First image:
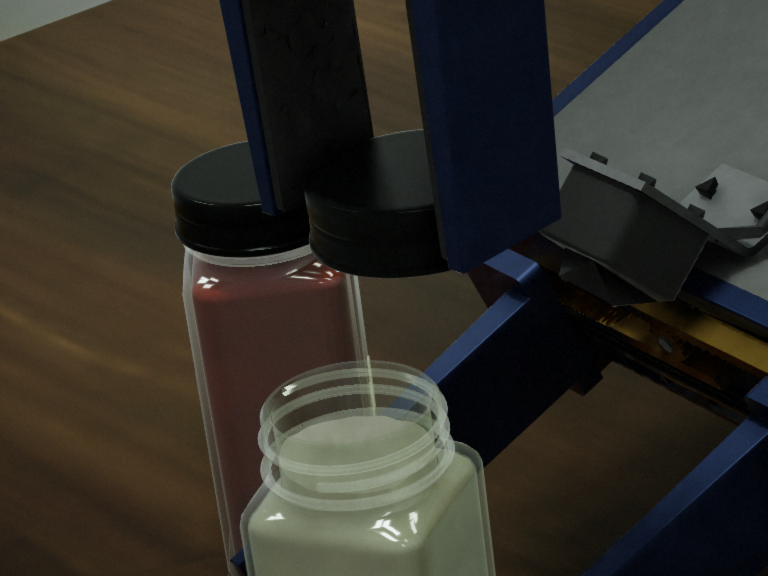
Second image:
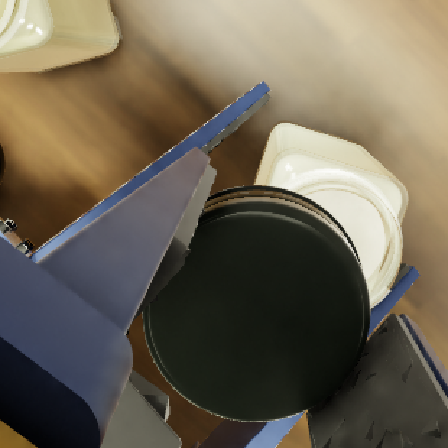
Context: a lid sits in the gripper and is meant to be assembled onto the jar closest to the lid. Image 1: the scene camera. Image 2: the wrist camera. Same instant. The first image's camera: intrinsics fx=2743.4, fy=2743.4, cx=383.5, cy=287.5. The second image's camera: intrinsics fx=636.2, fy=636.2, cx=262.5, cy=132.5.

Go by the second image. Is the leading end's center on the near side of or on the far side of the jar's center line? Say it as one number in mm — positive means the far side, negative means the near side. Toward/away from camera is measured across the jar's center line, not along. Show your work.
The second image: leading end at [256, 290], jar at [331, 251]
The first image: leading end at [418, 230], jar at [349, 401]
Let g be the gap along the axis, d the offset away from the second image's camera, and s the offset to the right in the second image
s ≈ -17.5 mm
In the second image it looks 2.5 mm out along the axis: 0.3 g + 0.94 d + 0.17 s = 2.5
In the first image it looks 30.0 mm out along the axis: 0.88 g + 0.47 d + 0.01 s = 30.0
Solving: g = 37.6 mm, d = -6.2 mm
Final answer: -6.2

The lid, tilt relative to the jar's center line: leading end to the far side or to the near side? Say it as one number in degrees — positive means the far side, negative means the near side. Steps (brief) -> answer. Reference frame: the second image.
If it were straight, the lid would be seen about 20° from end-on
It's seen about 20° from end-on
Its rear end leans 20 - 20 = 0°
Final answer: 0
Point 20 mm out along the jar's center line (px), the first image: [337, 310]
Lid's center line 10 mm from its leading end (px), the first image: [411, 182]
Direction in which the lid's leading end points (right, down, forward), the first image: [0.14, 0.89, 0.43]
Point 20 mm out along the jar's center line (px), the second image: [340, 278]
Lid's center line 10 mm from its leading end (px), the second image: [256, 310]
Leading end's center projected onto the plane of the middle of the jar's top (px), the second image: [259, 237]
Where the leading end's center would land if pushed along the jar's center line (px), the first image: [440, 405]

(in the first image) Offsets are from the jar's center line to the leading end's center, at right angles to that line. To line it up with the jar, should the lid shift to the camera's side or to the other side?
the other side
